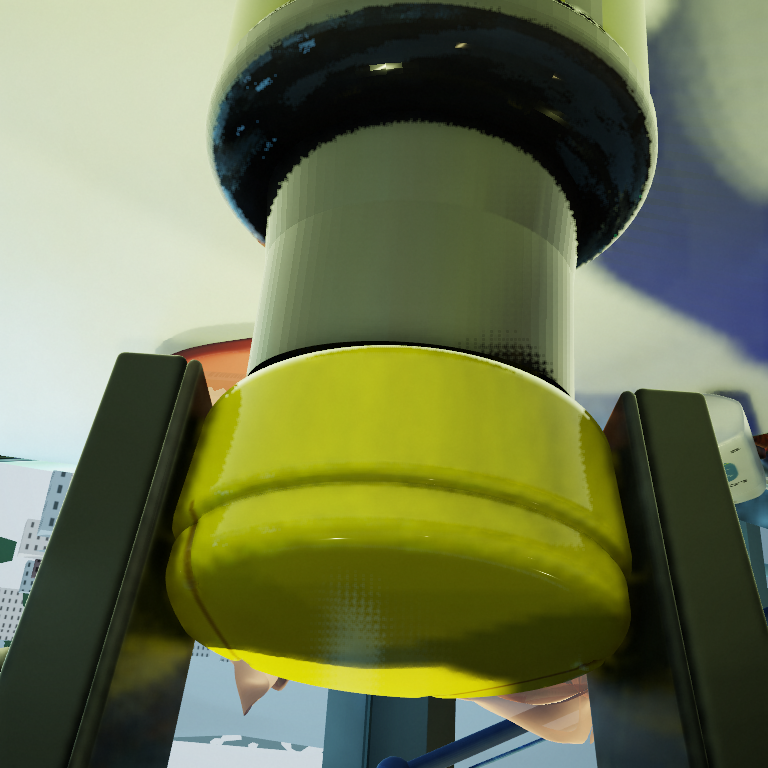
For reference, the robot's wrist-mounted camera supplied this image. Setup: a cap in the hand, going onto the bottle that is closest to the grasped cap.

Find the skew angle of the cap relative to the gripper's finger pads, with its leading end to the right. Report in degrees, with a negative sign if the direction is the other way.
+1

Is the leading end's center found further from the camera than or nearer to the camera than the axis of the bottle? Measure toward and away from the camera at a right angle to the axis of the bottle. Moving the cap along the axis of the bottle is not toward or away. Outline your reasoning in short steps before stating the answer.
Leading end at (402,477), bottle at (407,410)
Gap along the axis ≈ 6.8 mm
Pushed straight on, it lands at (406,412)
Its miss has a component of 2.7 px further from the camera
Scale that way ≈ 3.15 px/mm
Offset = 2.7 / 3.15 = 0.9 mm
=> Further

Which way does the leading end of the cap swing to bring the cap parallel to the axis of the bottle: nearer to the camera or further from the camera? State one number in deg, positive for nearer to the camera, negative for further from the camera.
+17
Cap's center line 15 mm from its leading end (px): (392,627)
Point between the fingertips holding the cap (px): (406,426)
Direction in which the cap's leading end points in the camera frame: [0.08, -0.79, 0.61]
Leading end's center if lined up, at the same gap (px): (403,475)
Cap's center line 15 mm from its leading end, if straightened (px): (392,636)
